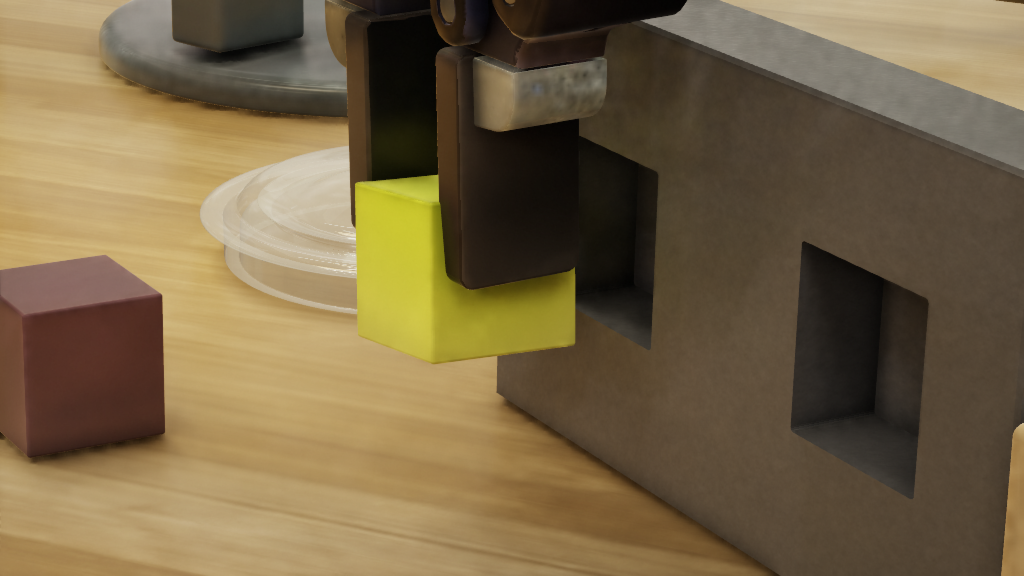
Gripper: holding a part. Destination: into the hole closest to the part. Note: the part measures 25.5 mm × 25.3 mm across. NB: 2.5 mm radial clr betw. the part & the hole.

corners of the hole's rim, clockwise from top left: (561,127), (658,172), (650,351), (555,297)
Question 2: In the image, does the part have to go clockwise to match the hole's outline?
Yes.
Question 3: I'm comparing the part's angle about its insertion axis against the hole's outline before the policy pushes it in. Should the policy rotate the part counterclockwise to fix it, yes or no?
No.
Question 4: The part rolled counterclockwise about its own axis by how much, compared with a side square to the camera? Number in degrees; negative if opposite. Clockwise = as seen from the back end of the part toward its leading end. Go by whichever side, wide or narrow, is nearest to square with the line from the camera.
-12.2
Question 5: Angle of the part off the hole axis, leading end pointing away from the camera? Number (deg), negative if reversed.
1.3
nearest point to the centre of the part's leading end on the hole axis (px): (528,249)
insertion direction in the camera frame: [0.87, -0.14, 0.48]
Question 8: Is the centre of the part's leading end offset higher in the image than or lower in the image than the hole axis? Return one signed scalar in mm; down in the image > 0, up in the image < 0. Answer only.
1.2
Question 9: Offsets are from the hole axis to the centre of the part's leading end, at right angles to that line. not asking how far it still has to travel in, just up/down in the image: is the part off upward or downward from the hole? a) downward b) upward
a
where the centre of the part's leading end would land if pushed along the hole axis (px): (612,243)
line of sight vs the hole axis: 59.2°
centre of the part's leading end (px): (535,255)
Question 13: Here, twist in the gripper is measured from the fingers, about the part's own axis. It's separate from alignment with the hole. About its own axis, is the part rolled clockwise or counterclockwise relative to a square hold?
counterclockwise
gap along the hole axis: 14.8 mm
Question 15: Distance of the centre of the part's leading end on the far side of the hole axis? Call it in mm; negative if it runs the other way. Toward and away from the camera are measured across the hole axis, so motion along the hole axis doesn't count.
-1.9
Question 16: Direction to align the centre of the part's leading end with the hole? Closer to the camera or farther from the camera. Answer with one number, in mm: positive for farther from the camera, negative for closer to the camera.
1.9
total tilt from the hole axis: 2.4°
